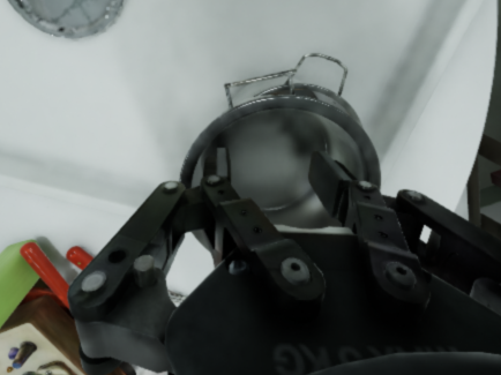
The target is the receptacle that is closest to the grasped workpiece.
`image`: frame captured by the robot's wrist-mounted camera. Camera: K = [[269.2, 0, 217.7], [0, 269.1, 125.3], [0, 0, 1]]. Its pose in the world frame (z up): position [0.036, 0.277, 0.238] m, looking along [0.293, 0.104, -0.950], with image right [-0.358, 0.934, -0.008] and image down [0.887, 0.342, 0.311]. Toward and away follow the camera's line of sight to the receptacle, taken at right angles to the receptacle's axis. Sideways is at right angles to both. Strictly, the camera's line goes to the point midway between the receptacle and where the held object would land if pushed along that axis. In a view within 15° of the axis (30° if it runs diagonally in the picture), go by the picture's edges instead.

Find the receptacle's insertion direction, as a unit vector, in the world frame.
[0.00, 0.00, -1.00]
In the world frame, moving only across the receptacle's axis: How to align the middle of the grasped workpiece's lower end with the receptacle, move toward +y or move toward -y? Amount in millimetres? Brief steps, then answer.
Move to the right ≈ 16.9 mm, along [-0.75, 0.66, 0.00]
Move away from the viewer ≈ 7.8 mm, along [0.66, 0.75, 0.00]
y: 16.9 × 0.66 + 7.8 × 0.75 = 17.0 mm
=> 17.0 mm +y
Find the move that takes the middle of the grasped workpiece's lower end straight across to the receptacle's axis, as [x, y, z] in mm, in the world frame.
[-7.4, 17.0, 0.0]
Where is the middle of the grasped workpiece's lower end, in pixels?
[264, 157]
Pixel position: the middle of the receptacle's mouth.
[292, 155]
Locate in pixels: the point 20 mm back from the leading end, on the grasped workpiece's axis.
[270, 171]
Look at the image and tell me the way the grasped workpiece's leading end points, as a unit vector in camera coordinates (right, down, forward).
[0.01, -0.30, 0.95]
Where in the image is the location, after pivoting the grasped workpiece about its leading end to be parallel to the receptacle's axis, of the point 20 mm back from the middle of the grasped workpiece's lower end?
[270, 171]
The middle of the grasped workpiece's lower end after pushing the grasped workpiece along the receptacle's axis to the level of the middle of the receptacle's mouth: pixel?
[264, 156]
